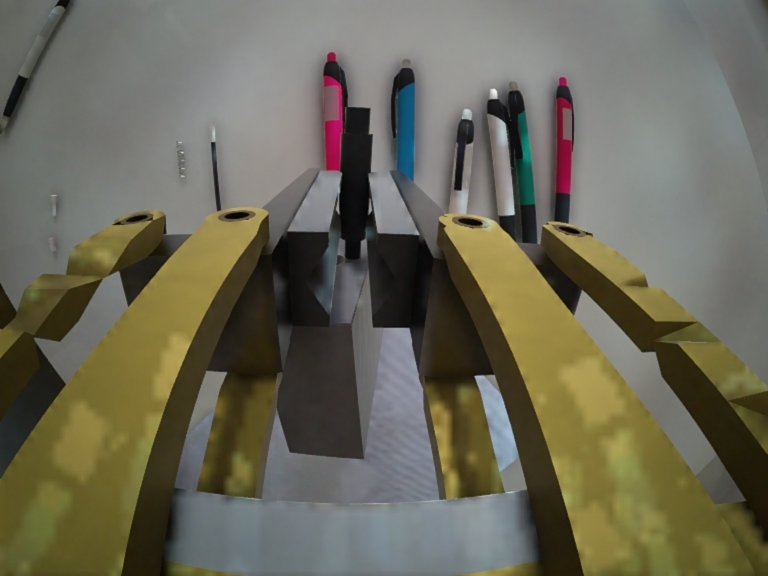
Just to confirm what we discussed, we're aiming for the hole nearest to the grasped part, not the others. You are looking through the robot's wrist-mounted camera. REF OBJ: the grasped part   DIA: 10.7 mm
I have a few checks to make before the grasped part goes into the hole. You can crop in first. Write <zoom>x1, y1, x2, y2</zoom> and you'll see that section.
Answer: <zoom>270, 170, 420, 320</zoom>
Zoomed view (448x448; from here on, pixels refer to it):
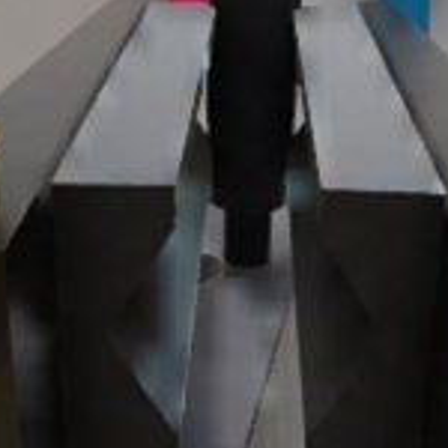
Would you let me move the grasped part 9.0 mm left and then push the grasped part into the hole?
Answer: No. Tilt the grasped part's rear end 5° left, pivoting on its leading end. Then make that move, and slide it straight in.
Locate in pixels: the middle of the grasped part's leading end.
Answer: [246, 258]
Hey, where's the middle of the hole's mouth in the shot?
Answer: [174, 269]
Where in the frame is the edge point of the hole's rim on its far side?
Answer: [174, 252]
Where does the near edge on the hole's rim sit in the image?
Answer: [174, 288]
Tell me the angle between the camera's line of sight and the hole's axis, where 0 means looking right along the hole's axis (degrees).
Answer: 68°
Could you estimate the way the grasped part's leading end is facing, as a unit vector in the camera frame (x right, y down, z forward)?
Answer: [-0.06, 0.89, 0.44]
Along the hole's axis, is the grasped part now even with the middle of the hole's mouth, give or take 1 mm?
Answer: yes
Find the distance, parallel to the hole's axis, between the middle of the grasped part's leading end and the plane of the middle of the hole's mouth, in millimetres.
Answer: 0.8 mm
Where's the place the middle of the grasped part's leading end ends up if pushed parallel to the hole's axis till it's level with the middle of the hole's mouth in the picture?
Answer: [247, 264]
